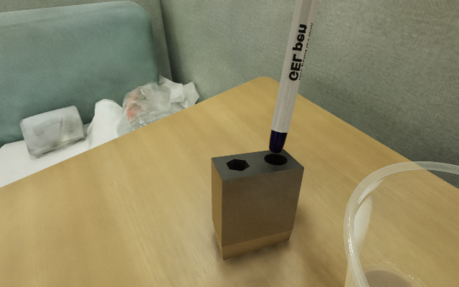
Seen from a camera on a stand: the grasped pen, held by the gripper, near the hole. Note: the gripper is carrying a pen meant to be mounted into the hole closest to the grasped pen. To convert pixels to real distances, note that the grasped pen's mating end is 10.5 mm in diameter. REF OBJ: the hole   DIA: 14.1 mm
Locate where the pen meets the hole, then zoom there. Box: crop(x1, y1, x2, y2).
crop(220, 80, 340, 200)
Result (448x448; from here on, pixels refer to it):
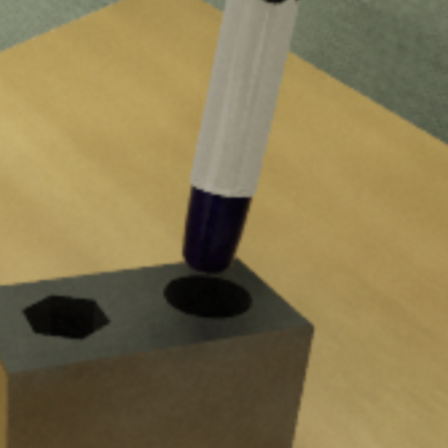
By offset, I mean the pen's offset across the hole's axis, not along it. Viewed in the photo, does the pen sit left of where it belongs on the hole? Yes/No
Yes
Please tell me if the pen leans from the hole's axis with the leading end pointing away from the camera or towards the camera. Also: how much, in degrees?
towards, 7°
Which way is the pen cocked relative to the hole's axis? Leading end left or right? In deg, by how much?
left, 5°
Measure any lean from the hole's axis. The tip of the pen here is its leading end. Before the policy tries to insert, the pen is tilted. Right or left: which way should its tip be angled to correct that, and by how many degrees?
Right, 5 degrees
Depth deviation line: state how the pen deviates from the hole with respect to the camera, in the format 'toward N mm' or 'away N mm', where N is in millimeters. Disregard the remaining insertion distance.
away 4 mm
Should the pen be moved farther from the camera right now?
No
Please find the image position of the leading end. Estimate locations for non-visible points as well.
(204, 270)
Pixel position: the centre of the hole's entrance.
(207, 296)
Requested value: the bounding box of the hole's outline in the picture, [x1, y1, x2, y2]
[163, 275, 252, 318]
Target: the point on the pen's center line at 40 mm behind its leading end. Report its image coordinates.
(258, 24)
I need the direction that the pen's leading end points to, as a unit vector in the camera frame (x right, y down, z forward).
[-0.14, 0.93, 0.34]
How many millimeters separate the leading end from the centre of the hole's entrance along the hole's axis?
2 mm
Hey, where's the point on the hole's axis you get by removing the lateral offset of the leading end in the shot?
(209, 283)
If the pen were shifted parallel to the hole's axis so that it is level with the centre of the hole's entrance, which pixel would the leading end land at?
(202, 283)
